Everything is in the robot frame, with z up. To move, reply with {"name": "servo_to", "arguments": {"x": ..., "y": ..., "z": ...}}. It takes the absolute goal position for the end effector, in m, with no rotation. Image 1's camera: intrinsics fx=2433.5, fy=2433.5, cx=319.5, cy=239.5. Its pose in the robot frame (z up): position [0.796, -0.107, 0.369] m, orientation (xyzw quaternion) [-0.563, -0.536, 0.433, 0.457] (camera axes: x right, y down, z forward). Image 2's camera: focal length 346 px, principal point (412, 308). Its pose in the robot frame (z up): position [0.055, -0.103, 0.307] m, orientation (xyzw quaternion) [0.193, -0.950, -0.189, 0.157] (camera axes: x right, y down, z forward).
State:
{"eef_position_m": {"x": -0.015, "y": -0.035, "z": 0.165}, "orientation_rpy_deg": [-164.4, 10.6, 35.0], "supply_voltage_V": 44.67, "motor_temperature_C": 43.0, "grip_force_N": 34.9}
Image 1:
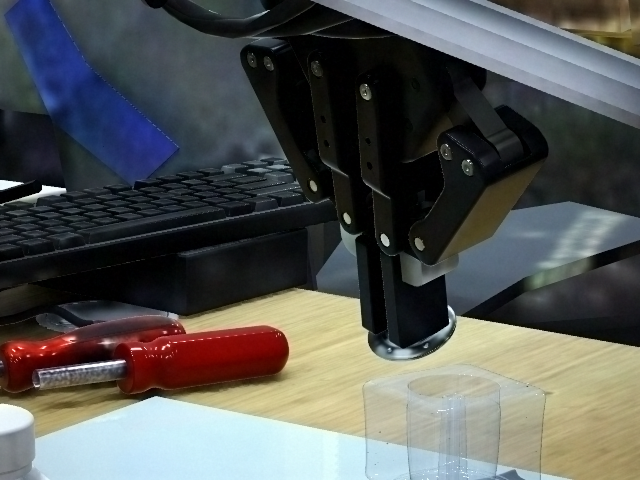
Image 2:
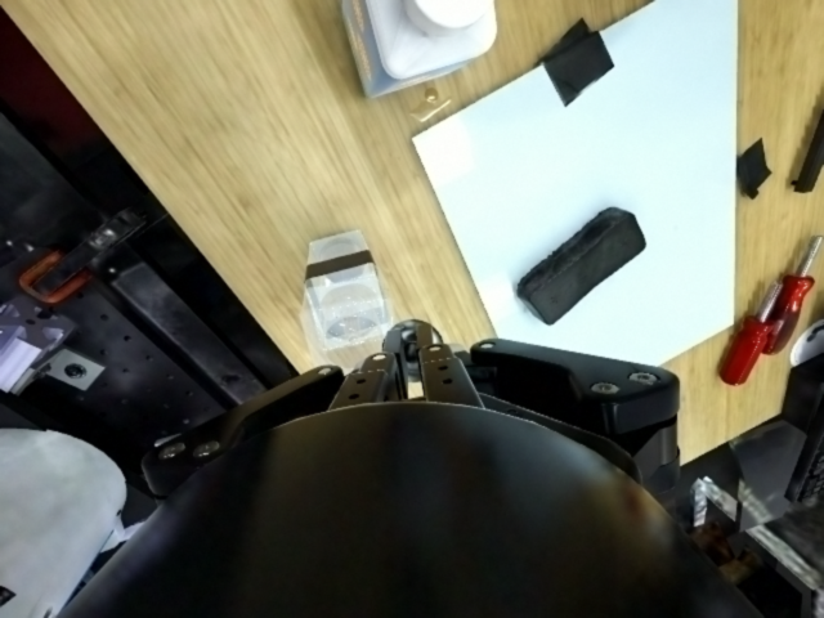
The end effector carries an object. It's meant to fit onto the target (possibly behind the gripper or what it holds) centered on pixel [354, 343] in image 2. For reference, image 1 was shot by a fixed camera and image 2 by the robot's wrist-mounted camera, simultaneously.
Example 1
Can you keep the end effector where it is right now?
{"name": "servo_to", "arguments": {"x": -0.015, "y": -0.035, "z": 0.165}}
